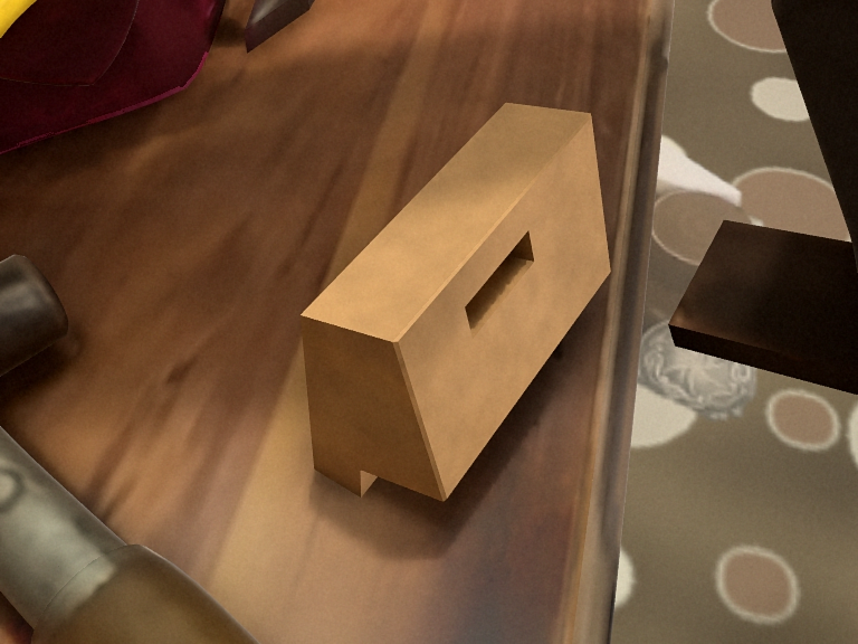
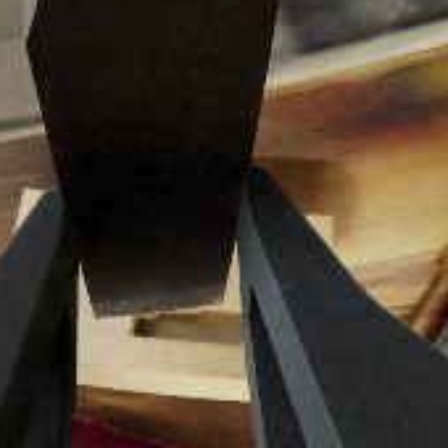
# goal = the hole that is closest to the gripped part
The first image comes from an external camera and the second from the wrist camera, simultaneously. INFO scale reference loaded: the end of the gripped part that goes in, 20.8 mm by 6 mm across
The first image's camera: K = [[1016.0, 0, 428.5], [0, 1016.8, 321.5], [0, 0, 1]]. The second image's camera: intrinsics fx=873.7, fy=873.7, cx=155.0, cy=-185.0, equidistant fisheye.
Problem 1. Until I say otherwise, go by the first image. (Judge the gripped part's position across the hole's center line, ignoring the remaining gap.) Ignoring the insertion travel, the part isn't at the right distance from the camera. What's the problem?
It's too close to the camera.

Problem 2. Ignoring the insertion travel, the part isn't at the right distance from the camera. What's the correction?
Move it farther from the camera.

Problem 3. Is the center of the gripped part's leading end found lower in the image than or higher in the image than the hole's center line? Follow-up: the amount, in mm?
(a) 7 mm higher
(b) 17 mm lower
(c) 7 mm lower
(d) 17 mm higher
a

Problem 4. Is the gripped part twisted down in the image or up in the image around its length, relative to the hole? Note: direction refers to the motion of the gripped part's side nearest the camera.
down

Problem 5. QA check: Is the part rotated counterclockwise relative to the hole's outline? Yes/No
Yes

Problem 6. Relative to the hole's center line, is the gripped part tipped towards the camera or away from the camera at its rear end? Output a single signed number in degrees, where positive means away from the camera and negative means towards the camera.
-1.1
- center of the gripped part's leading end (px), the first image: [697, 281]
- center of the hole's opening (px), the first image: [501, 283]
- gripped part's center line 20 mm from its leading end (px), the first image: [829, 311]
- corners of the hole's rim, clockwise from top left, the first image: [528, 230], [534, 261], [472, 339], [464, 307]
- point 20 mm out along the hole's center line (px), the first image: [605, 308]
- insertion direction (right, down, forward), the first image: [-0.82, -0.22, 0.53]
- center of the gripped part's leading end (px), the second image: [156, 296]
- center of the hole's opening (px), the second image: [186, 324]
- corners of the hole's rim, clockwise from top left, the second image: [133, 303], [243, 312], [241, 345], [129, 335]
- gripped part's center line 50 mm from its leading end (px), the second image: [154, 158]
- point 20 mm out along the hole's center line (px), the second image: [186, 293]
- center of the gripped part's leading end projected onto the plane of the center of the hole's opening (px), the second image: [161, 350]
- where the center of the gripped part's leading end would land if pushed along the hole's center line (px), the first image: [507, 241]
